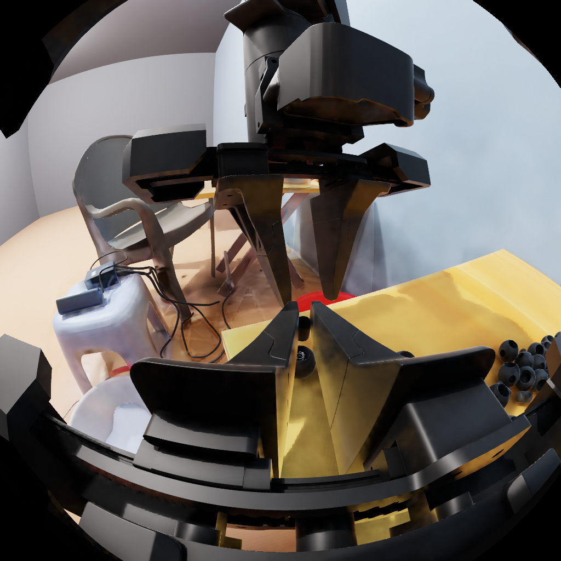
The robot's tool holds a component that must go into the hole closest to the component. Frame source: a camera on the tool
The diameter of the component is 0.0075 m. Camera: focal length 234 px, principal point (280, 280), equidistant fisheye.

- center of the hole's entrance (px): (300, 353)
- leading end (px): (301, 335)
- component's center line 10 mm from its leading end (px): (303, 324)
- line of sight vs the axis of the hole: 41°
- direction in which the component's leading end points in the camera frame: [0.01, 0.70, 0.71]
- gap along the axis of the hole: 3.3 mm
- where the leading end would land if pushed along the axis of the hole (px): (301, 340)
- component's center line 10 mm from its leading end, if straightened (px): (303, 321)
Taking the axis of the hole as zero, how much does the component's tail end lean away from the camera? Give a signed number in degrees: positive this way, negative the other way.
-14
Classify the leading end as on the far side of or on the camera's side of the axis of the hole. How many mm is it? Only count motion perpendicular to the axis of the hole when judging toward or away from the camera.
far side, 9.2 mm
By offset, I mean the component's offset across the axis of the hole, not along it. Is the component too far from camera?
Yes
